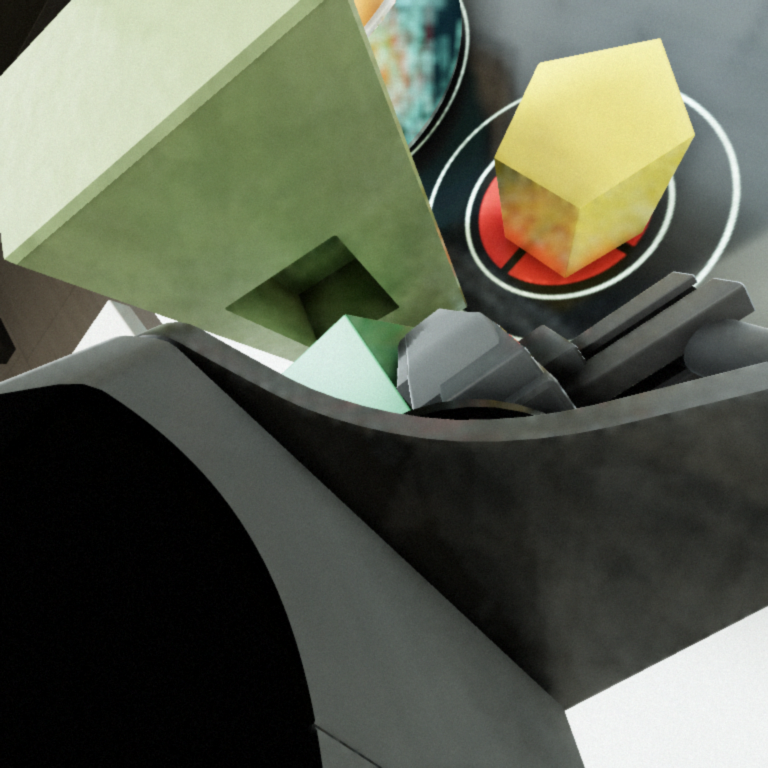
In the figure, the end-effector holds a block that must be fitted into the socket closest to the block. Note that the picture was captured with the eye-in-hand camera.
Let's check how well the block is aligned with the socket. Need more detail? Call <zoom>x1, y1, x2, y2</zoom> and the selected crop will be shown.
<zoom>100, 130, 510, 540</zoom>
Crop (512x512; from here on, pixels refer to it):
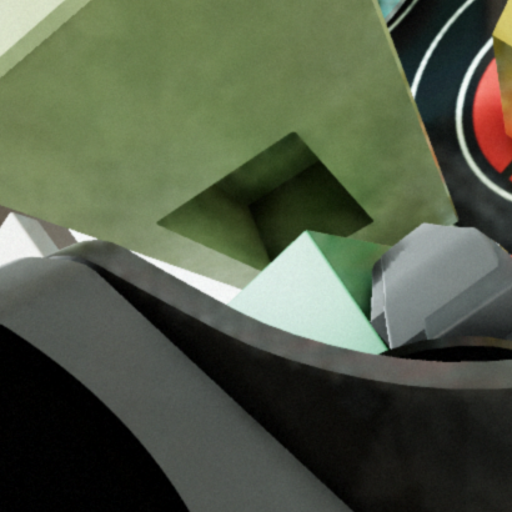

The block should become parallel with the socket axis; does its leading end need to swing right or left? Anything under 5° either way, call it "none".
right

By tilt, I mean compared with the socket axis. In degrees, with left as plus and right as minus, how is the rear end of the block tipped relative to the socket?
-10.4°

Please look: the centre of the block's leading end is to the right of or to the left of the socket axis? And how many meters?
right, 0.0005 m

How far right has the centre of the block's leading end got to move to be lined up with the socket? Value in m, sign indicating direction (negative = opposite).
-0.0005

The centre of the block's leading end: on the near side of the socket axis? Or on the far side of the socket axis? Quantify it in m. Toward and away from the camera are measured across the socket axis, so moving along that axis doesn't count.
far side, 0.0003 m

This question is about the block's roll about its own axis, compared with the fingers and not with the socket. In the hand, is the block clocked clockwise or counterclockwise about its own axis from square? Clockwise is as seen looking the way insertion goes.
counterclockwise

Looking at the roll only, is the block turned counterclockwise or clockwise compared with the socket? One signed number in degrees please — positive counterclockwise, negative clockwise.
10.4

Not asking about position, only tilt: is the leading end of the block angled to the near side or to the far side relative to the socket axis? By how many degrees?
near side, 4.6°

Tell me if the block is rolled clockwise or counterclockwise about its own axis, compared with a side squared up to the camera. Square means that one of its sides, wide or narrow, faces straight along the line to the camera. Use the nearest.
counterclockwise
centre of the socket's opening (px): (283, 222)
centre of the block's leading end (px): (311, 281)
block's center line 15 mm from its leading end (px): (354, 346)
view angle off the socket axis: 60.0°
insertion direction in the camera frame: [-0.39, -0.88, 0.28]
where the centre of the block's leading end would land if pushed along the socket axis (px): (285, 221)
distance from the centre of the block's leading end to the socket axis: 0.0006 m
